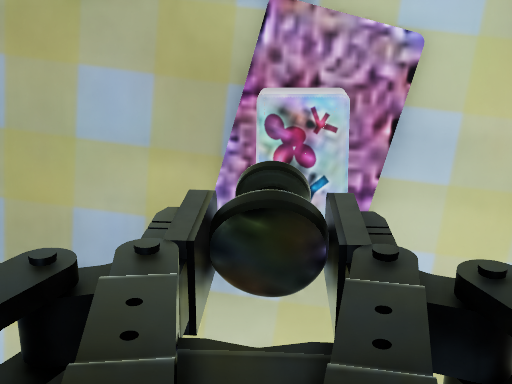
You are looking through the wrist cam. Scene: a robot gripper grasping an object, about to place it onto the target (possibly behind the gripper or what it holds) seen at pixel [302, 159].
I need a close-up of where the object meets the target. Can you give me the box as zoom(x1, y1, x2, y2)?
zoom(120, 0, 420, 300)
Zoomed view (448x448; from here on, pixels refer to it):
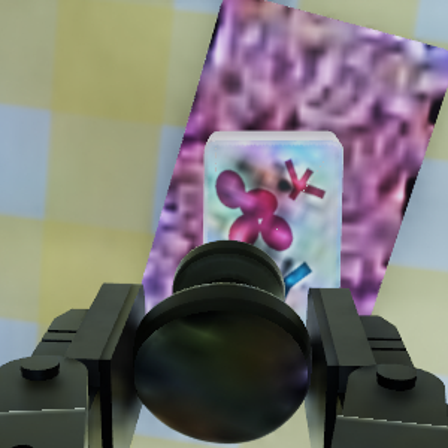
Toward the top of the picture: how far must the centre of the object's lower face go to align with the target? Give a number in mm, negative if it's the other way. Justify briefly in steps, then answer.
Leading end at (229, 285), target at (271, 238)
Gap along the axis ≈ 31.2 mm
Pushed straight on, it lands at (233, 247)
Its miss has a component of 9.3 px toward the bottom of the picture
Scale that way ≈ 4.44 px/mm
Offset = 9.3 / 4.44 = 2.1 mm
Answer: 2.1
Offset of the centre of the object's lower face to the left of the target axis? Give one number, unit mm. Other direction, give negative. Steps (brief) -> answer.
Leading end at (229, 285), target at (271, 238)
Gap along the axis ≈ 31.2 mm
Pushed straight on, it lands at (233, 247)
Its miss has a component of 37.7 px to the left
Scale that way ≈ 4.55 px/mm
Offset = 37.7 / 4.55 = 8.3 mm
Answer: 8.3
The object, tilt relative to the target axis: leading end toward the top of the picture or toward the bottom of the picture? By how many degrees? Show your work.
Leading end at (229, 285)
20 mm back along its center line: (225, 352)
If it were straight, that would be at (224, 317)
The difference has a component of 37.0 px toward the bottom of the picture
At about 5.63 px/mm, that's 37.0 / 5.63 = 6.6 mm
Its tail end leans asin(6.6 / 20) = 19° that way, so its leading end points toward the top of the picture
Answer: 19° up
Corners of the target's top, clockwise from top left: (202, 141), (344, 141), (338, 331), (203, 329)
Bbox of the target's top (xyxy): [202, 141, 344, 331]
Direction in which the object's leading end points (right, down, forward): [0.05, -0.57, 0.82]
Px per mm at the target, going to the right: 4.6
